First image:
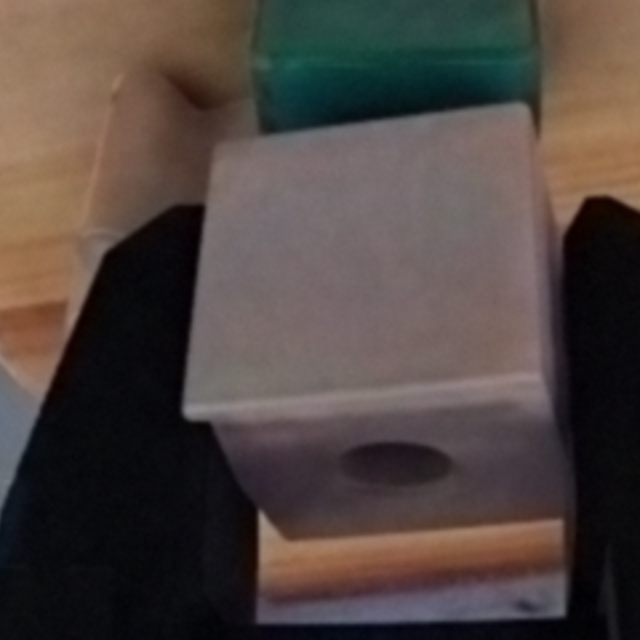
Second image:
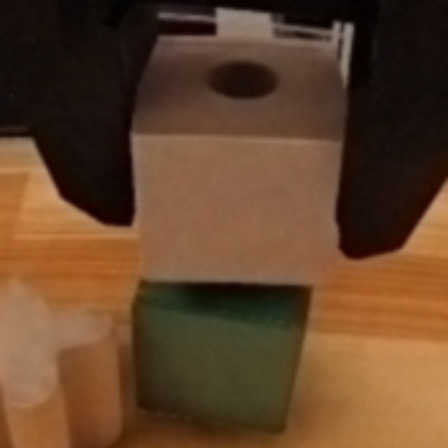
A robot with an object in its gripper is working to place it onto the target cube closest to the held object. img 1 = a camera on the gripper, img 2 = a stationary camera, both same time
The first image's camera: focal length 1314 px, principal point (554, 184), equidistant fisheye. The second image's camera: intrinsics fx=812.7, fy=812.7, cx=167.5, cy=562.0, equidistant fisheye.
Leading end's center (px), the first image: (400, 208)
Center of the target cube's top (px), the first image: (399, 163)
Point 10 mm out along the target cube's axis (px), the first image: (399, 235)
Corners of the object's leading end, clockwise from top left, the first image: (210, 138), (529, 95), (567, 269), (296, 300)
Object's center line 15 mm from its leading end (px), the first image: (398, 338)
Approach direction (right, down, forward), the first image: [-0.07, -0.73, 0.68]
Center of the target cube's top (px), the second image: (231, 259)
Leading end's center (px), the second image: (236, 224)
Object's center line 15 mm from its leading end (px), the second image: (239, 155)
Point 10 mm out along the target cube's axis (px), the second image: (235, 213)
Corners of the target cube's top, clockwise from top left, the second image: (169, 202), (321, 226), (304, 329), (130, 299)
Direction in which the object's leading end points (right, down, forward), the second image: [0.03, 0.41, 0.91]
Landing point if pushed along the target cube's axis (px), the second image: (233, 256)
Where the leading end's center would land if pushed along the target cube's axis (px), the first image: (400, 157)
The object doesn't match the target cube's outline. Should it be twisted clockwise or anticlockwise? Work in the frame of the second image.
clockwise
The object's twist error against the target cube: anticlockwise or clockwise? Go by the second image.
The twist error is anticlockwise.
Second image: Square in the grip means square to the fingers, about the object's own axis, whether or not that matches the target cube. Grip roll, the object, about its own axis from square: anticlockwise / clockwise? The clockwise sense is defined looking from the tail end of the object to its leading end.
Anticlockwise
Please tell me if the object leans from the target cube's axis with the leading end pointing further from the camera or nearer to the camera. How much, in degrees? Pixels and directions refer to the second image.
6° further
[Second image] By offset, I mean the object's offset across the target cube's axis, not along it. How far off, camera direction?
0.8 mm too far from the camera.
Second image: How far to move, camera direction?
0.8 mm toward the camera.
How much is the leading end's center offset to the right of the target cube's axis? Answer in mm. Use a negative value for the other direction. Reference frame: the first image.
0.1
